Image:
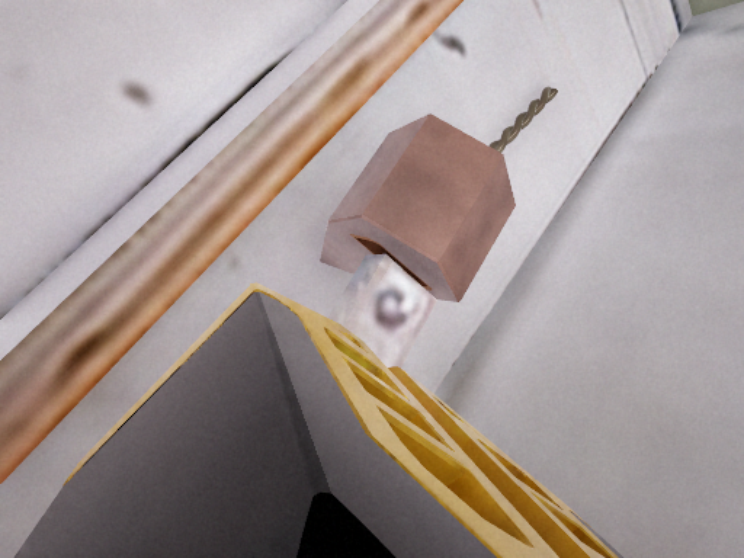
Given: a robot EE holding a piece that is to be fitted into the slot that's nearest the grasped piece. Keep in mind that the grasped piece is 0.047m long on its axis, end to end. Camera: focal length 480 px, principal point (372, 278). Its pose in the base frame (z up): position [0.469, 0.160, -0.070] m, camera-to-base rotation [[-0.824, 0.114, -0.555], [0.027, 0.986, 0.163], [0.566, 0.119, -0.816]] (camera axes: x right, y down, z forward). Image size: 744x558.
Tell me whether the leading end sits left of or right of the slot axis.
Right
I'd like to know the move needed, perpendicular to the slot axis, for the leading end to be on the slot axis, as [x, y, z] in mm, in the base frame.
[-2.3, 2.0, -10.9]
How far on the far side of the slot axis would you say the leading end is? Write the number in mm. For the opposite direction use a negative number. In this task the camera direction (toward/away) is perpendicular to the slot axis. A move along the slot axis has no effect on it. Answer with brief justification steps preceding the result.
Leading end at (405, 274), slot at (391, 262)
Gap along the axis ≈ 3.9 mm
Pushed straight in, it lands at (415, 258)
Its miss has a component of 15.9 px towards the camera
Scale that way ≈ 1.49 px/mm
Offset = 15.9 / 1.49 = 10.7 mm
=> -10.7
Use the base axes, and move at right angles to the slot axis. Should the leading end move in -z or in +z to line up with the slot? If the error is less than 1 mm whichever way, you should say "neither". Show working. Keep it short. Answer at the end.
Move right ≈ -3.7 mm, along [-0.62, 0.54, 0.57]
Move away from the camera ≈ 10.7 mm, along [-0.43, 0.38, -0.82]
z: -3.7 × 0.57 + 10.7 × -0.82 = -10.9 mm
=> -z
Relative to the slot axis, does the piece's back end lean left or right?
Right
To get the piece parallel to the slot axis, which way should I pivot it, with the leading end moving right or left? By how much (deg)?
2 degrees right
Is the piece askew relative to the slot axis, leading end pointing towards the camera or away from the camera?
Away
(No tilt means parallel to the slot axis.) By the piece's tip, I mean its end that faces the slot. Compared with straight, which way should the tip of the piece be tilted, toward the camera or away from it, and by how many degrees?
Toward the camera, 4°
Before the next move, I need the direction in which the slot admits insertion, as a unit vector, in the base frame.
[-0.66, -0.75, 0.00]
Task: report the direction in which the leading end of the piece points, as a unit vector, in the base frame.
[-0.66, -0.74, -0.08]
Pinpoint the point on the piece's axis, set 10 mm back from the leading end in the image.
(381, 317)
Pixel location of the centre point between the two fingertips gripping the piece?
(351, 369)
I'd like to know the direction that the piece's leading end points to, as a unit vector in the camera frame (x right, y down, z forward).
[0.48, -0.82, 0.31]
